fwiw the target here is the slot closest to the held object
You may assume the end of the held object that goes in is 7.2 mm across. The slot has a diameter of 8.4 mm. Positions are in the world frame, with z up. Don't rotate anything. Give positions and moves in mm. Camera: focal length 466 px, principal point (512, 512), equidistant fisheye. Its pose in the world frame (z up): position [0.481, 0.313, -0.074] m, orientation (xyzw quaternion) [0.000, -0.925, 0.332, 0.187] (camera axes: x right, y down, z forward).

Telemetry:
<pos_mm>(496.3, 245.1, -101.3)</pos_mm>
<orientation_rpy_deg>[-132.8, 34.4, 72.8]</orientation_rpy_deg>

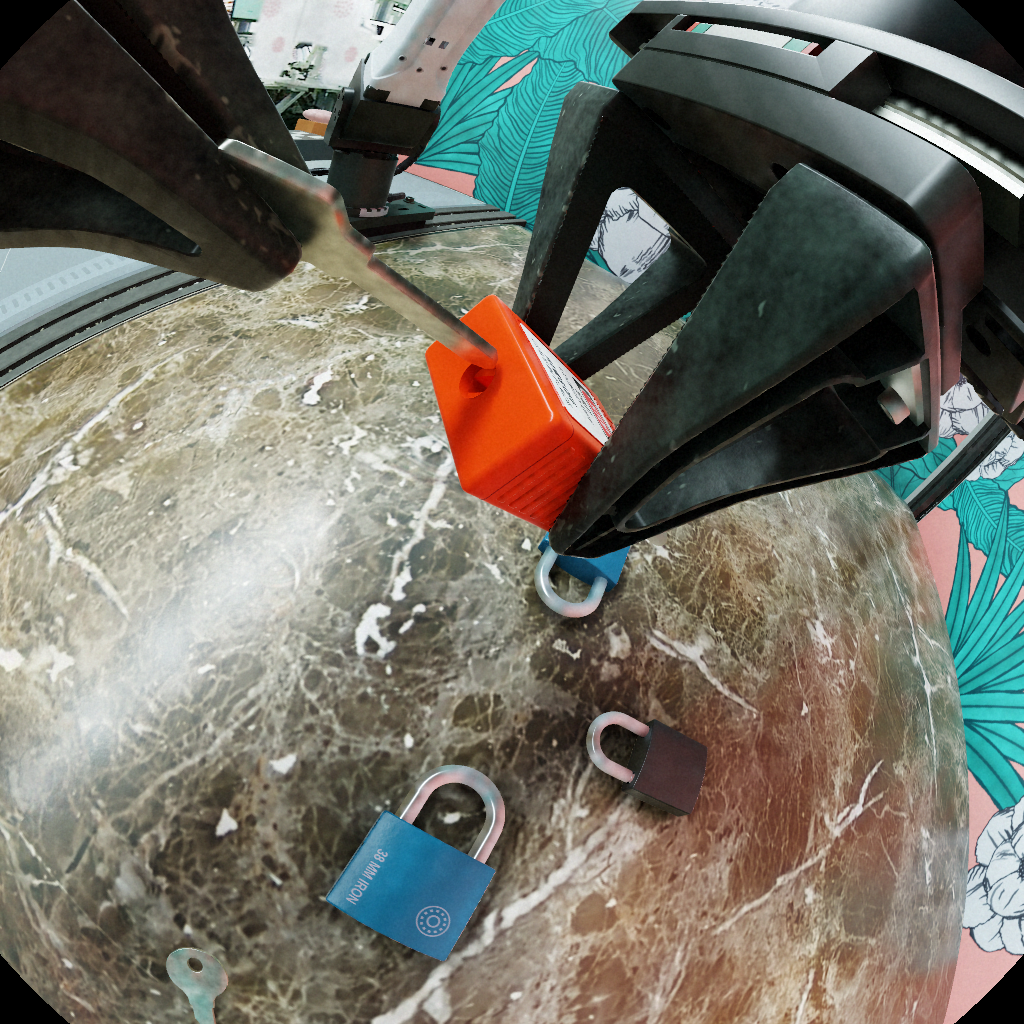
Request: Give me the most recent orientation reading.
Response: [-132.8, 34.4, 72.8]
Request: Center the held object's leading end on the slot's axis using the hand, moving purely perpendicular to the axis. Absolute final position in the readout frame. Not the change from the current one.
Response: (498.5, 244.5, -104.7)
